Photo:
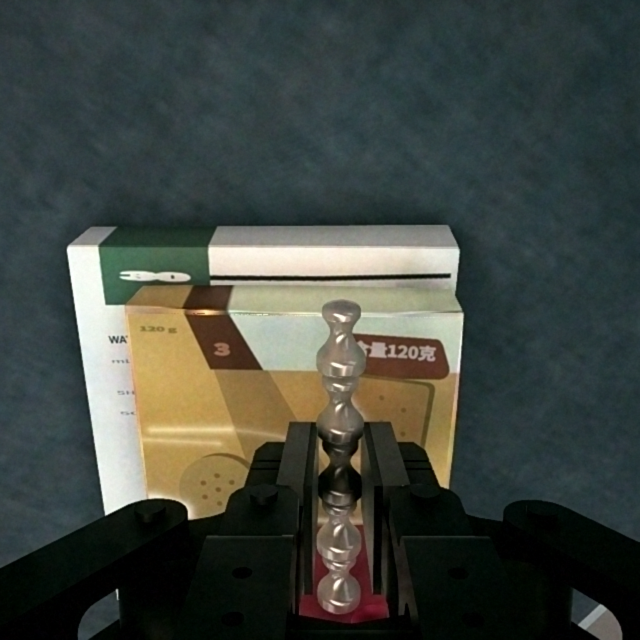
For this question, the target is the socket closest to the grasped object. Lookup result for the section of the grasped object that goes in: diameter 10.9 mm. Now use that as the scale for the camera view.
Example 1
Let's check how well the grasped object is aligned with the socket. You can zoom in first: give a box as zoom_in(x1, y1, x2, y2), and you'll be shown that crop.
zoom_in(200, 420, 420, 640)
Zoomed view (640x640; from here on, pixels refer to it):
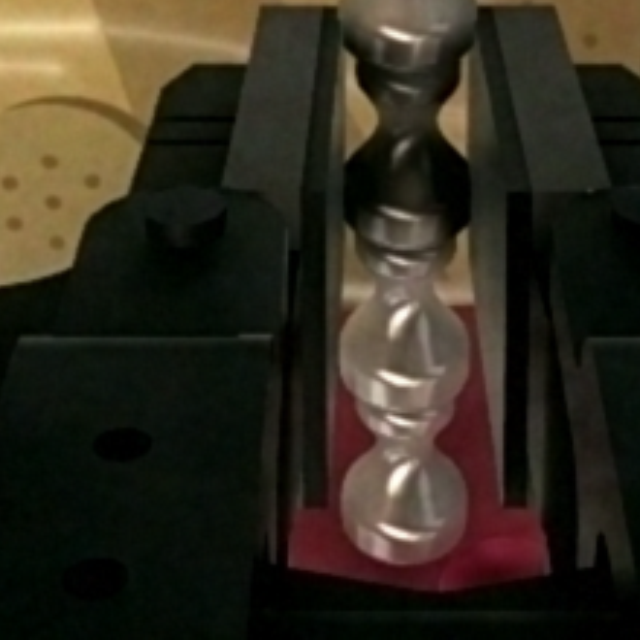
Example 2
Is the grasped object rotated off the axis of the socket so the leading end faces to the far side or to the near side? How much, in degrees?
near side, 3 deg
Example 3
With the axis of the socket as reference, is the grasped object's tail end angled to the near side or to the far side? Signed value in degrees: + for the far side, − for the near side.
3
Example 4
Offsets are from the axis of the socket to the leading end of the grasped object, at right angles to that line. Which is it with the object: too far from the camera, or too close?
Too far from the camera, 4.1 mm.
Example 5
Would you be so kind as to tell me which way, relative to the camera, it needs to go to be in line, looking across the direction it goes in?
Toward the camera
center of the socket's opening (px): [511, 593]
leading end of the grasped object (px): [404, 523]
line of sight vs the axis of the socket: 43 deg
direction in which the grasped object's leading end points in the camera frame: [0.00, 0.94, 0.35]
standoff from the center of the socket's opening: 3.0 mm
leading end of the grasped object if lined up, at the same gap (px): [512, 567]
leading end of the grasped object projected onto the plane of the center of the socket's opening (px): [403, 549]
